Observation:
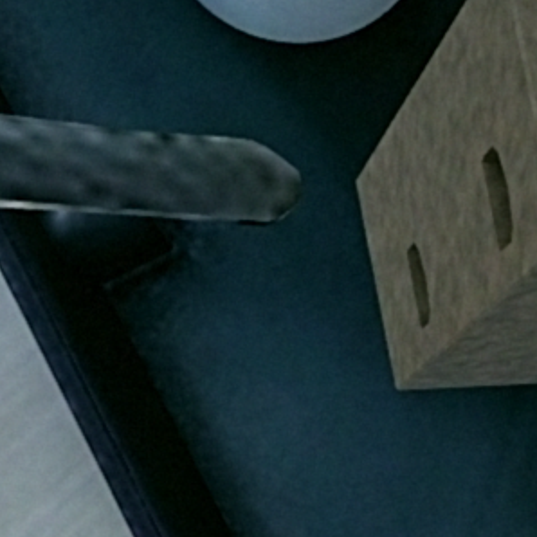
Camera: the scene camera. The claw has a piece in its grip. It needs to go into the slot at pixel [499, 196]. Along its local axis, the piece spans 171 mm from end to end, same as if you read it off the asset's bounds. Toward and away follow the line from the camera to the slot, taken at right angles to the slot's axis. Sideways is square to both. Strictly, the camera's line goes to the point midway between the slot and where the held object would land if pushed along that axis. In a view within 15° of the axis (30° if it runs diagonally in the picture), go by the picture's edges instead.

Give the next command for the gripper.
Swing the piece's back end 4° away from the viewer, pivoting on its leading end. Shift the piece 10.1 mm toward the viewer. Then guide it straight in.
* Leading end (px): x=298, y=185
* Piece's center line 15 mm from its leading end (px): x=165, y=172

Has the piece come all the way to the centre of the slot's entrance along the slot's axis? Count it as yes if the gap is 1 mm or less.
No
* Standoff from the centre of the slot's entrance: 21.3 mm
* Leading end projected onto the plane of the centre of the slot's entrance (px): x=460, y=196
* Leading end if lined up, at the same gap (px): x=328, y=184
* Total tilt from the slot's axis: 4°
